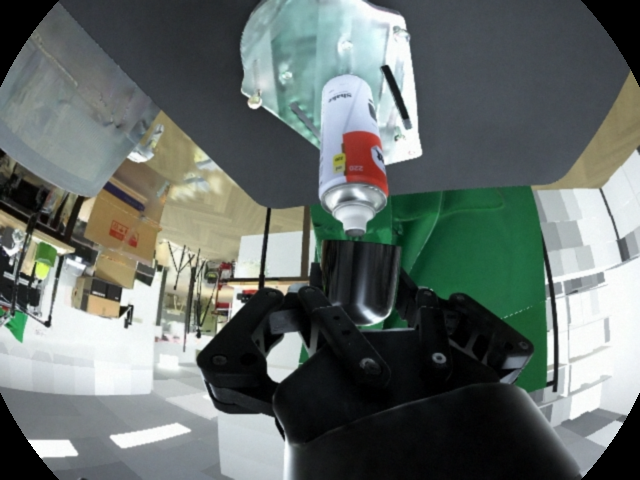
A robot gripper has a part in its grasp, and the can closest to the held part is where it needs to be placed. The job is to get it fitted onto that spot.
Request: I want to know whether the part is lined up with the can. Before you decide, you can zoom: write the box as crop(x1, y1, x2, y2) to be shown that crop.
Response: crop(250, 190, 410, 350)
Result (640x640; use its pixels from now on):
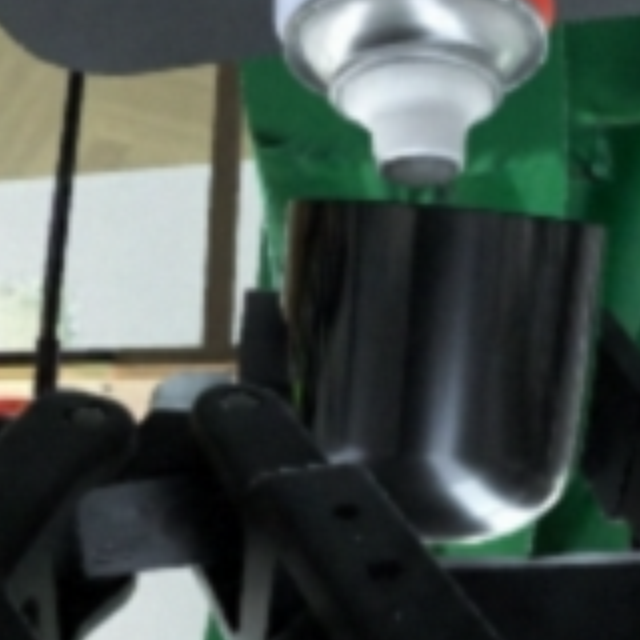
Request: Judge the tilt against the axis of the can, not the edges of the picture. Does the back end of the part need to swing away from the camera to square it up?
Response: No
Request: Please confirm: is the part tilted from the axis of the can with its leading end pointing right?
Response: yes
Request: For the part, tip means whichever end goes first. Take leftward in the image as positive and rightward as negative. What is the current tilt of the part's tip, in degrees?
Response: -7°
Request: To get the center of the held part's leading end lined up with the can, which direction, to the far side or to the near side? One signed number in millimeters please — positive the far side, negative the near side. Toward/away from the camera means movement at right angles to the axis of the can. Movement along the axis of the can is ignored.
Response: 6.8
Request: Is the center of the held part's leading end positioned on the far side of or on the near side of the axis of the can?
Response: near side
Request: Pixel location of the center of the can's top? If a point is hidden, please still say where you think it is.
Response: (420, 171)
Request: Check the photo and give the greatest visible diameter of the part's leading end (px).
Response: 323
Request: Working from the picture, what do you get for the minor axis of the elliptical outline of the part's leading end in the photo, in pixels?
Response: 18
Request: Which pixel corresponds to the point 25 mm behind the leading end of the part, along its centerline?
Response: (434, 366)
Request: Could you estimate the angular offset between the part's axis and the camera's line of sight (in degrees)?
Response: 87
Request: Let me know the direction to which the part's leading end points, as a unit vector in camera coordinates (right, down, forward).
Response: [0.10, -0.99, 0.05]
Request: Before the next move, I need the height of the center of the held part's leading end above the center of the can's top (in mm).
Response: 10.9
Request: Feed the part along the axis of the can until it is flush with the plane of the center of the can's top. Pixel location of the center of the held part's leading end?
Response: (446, 155)
